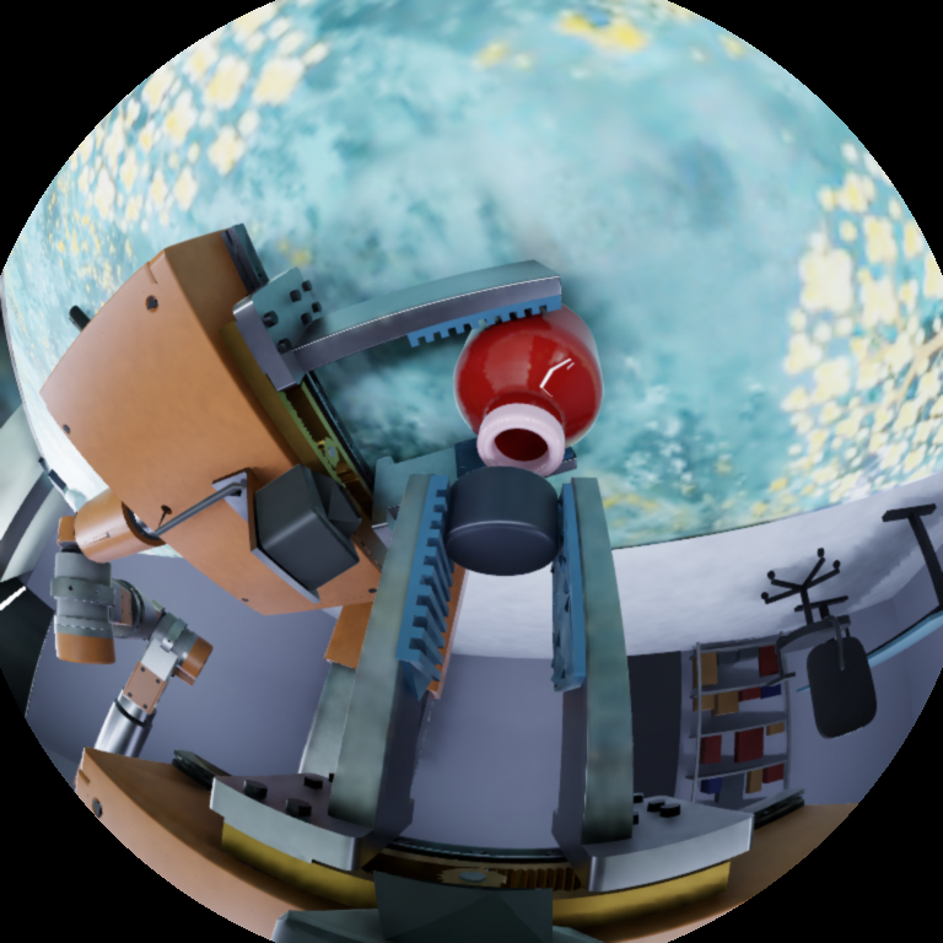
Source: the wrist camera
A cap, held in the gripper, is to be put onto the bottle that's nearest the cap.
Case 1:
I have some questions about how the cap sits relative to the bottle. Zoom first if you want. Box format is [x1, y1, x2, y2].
[410, 340, 630, 560]
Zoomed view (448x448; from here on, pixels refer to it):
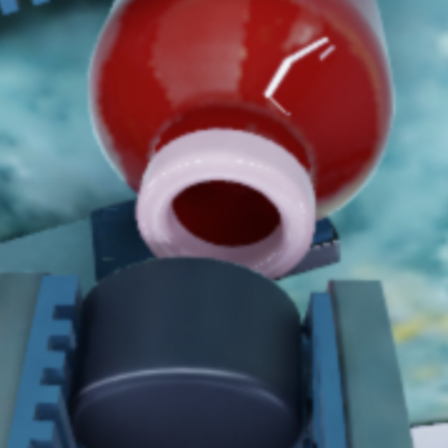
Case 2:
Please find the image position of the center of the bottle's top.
(222, 229)
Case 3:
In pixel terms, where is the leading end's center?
(189, 329)
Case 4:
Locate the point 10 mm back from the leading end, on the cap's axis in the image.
(185, 404)
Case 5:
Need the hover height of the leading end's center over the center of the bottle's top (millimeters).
11.2 mm
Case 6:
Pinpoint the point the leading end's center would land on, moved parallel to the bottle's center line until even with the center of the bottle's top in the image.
(201, 259)
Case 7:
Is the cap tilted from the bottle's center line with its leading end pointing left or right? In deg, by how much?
Left, 6°
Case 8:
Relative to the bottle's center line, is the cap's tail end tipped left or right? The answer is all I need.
Right
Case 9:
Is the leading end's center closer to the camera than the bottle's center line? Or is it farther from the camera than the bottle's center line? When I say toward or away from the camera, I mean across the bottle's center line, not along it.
Farther
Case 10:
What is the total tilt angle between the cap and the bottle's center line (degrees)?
6°
